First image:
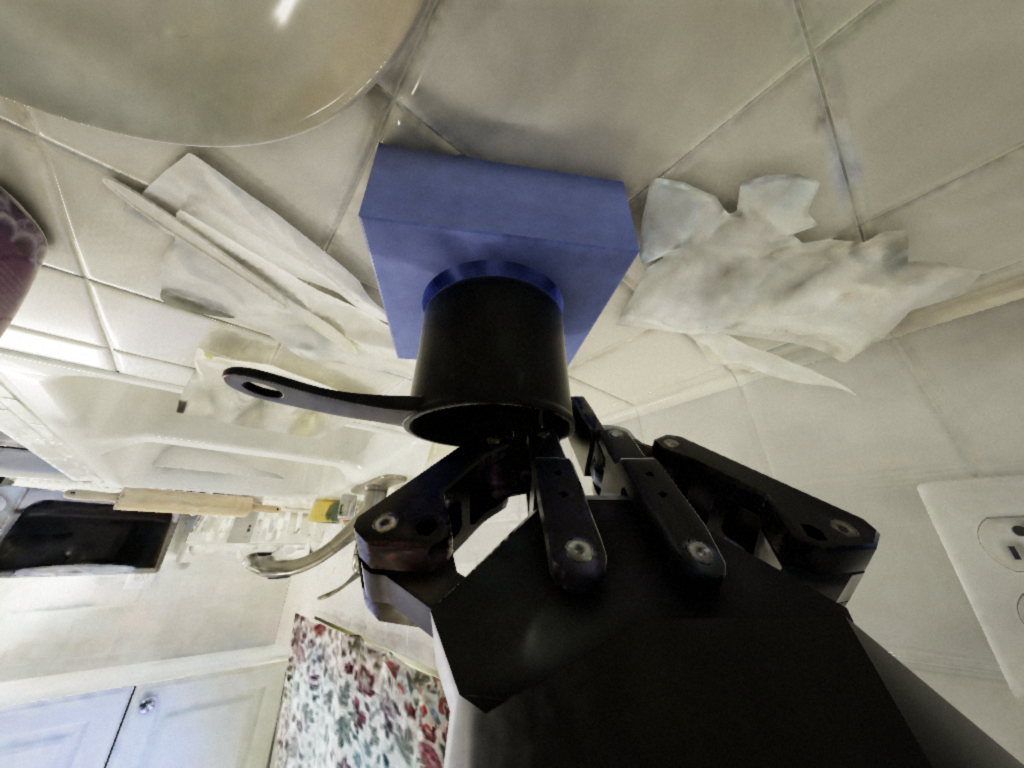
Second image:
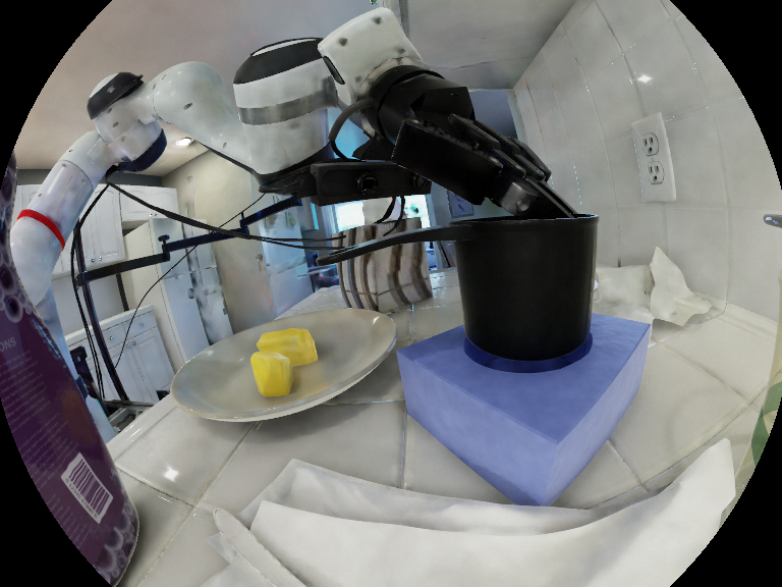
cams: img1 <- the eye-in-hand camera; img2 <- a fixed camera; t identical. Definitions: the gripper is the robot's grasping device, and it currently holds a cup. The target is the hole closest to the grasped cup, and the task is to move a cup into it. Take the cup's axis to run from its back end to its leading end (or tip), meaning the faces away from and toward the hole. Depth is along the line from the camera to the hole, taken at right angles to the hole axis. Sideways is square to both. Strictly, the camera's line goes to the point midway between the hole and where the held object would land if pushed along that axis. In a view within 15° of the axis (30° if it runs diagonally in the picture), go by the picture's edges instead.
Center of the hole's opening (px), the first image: x=493, y=313
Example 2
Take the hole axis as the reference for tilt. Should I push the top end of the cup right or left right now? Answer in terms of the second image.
Left
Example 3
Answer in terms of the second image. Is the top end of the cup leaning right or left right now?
Right
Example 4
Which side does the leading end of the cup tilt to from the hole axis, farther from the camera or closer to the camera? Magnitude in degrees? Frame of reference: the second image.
Farther, 1°
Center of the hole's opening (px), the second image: x=528, y=338
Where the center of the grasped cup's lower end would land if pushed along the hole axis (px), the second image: x=527, y=338
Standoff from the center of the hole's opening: 3.2 mm
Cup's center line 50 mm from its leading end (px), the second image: x=526, y=240
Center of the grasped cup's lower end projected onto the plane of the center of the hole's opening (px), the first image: x=493, y=312
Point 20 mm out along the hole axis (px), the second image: x=527, y=303
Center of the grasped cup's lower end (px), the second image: x=527, y=332
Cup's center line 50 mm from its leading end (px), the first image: x=493, y=407
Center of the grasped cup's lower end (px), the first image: x=493, y=317
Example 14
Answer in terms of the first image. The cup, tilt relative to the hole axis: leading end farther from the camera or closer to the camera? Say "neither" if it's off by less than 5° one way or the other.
neither
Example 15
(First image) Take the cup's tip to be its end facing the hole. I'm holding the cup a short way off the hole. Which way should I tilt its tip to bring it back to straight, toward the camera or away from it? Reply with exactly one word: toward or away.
away
